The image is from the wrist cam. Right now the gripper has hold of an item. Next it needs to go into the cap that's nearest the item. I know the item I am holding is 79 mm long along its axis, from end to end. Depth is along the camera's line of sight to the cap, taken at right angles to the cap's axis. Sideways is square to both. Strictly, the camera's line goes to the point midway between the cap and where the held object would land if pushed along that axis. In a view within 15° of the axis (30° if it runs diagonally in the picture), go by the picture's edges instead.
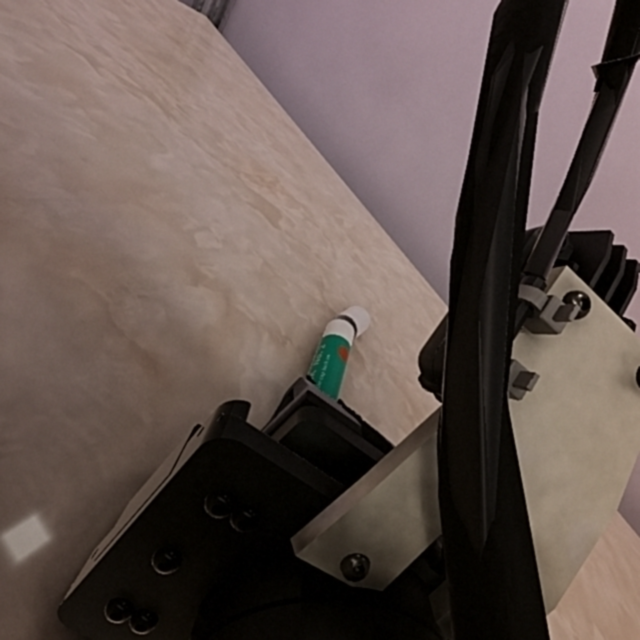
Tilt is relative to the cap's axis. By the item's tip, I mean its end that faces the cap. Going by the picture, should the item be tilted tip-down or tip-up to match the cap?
tip-down
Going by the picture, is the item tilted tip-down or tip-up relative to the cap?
tip-up
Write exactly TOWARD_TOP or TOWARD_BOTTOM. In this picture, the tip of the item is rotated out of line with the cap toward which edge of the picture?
TOWARD_TOP
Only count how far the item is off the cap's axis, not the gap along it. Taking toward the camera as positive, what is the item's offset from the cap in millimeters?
1.8 mm
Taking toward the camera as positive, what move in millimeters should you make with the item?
-1.8 mm
